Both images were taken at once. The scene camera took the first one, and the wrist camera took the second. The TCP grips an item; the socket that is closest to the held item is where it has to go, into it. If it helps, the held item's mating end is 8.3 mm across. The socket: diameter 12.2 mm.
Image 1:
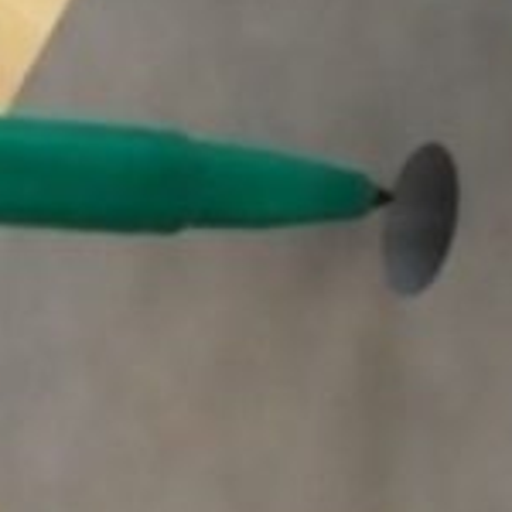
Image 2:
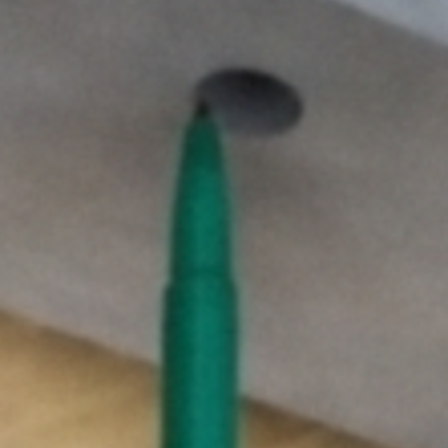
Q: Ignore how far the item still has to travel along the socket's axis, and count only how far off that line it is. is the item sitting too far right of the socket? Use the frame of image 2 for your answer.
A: no
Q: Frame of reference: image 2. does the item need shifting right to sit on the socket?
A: yes
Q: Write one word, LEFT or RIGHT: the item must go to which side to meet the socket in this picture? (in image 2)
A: RIGHT
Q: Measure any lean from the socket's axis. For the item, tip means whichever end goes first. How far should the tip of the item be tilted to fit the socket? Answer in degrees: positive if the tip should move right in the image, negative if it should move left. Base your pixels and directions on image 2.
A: +12°
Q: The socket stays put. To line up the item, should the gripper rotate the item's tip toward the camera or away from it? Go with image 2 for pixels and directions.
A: Rotate the tip 2° away from the camera.
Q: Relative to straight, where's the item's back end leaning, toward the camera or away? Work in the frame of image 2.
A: It's leaning away from the camera.
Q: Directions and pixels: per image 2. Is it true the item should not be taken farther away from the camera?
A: Yes
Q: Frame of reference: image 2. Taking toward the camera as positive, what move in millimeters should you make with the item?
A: 0.6 mm
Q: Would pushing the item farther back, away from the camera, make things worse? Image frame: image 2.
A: Yes
